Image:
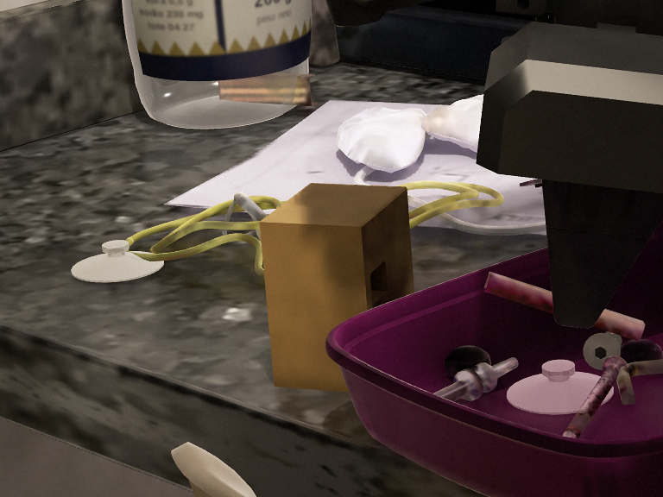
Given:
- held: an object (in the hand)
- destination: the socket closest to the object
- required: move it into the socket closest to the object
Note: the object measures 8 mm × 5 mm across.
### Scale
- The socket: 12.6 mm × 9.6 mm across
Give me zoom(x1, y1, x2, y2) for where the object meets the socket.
zoom(350, 160, 600, 410)
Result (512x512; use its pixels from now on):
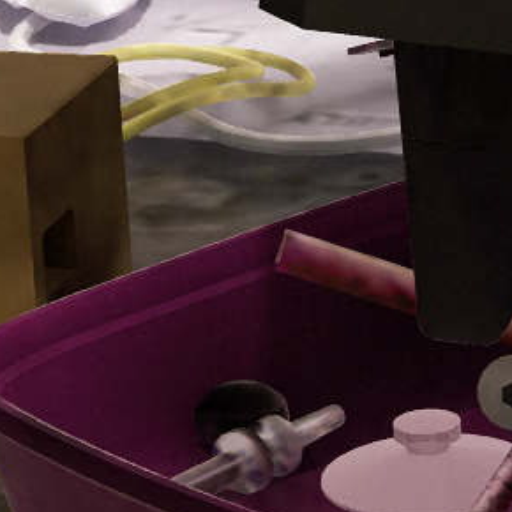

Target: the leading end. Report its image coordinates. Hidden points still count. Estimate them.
(281, 249)

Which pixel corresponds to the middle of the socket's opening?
(59, 251)

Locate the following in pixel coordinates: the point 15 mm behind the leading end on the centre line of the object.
(383, 282)

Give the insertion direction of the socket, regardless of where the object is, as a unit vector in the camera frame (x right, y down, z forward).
[-0.93, -0.05, 0.37]

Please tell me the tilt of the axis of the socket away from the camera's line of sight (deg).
69°

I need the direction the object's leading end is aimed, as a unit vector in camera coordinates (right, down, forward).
[-0.95, -0.31, 0.00]

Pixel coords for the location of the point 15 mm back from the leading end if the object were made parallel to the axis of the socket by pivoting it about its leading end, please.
(384, 254)

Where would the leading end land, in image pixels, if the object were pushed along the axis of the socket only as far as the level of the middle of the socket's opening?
(60, 237)

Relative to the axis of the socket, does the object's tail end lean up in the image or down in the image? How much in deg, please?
Down, 15°

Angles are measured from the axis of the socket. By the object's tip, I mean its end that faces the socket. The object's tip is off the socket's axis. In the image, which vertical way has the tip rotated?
Up

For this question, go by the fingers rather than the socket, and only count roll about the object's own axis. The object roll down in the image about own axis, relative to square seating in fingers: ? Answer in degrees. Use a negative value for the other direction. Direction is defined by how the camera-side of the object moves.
-14

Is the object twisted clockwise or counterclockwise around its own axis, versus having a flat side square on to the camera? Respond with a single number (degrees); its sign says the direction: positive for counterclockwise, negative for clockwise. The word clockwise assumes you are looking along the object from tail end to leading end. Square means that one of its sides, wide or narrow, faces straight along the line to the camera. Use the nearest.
+7

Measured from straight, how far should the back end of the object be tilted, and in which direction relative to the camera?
22°, toward the camera

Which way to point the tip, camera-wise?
Away from the camera.

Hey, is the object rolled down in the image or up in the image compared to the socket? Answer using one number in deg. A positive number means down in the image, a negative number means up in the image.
-14

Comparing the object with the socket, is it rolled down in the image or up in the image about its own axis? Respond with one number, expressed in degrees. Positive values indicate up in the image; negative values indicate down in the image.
+14
